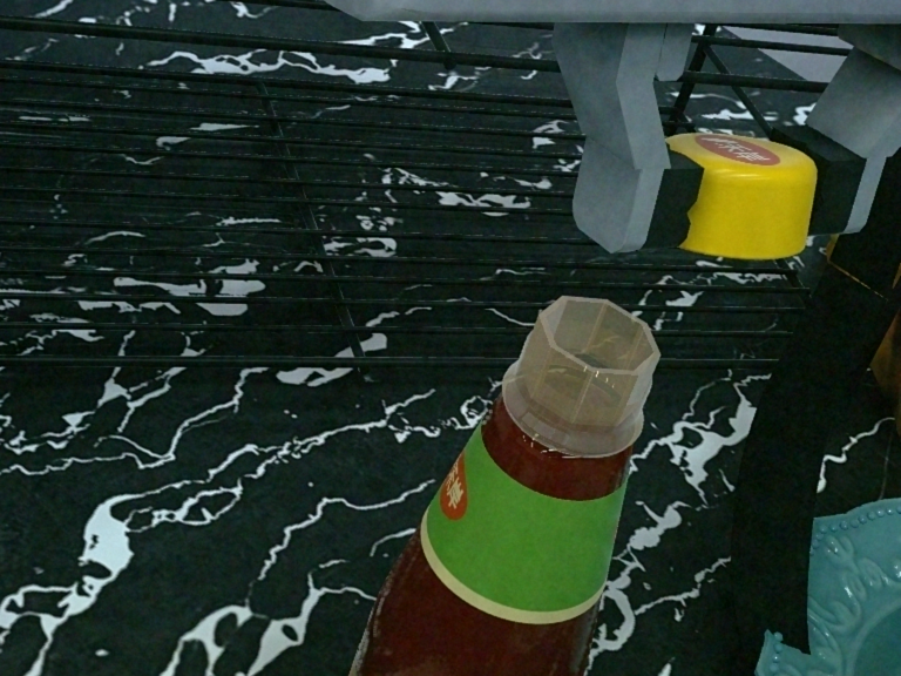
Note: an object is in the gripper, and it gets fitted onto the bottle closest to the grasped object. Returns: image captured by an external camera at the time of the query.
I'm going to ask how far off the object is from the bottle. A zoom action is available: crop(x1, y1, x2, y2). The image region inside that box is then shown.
crop(500, 100, 890, 490)
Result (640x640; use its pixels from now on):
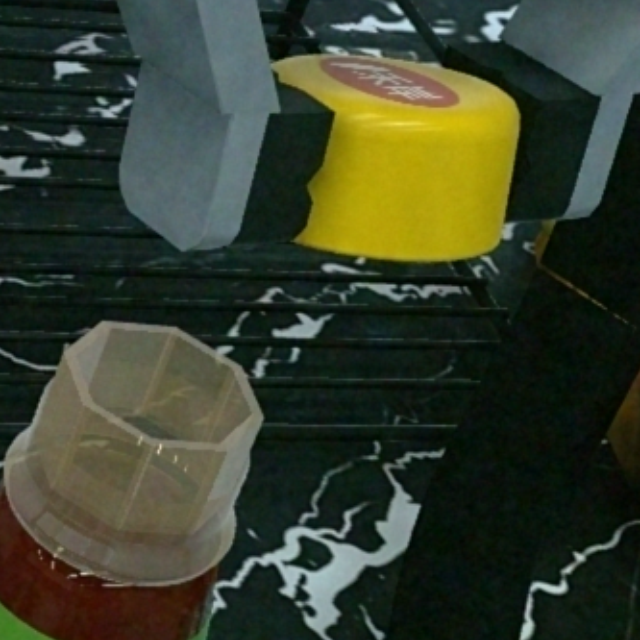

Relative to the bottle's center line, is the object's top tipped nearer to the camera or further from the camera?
Further

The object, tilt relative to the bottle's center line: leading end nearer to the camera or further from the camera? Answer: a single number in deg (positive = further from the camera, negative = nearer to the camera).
-14.6

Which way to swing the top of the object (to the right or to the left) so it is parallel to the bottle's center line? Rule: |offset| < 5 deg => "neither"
Right

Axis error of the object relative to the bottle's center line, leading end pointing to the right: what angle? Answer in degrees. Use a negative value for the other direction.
13.9

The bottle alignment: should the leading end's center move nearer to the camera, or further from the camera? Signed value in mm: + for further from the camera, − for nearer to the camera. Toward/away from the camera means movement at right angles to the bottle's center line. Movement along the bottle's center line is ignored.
-7

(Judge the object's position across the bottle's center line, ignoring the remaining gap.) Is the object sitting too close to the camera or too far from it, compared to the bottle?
Too far
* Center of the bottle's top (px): x=163, y=384
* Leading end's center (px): x=366, y=222
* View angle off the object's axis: 74.7 deg
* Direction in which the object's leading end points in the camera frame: [-0.09, 0.94, 0.34]
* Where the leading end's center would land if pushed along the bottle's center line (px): x=287, y=403
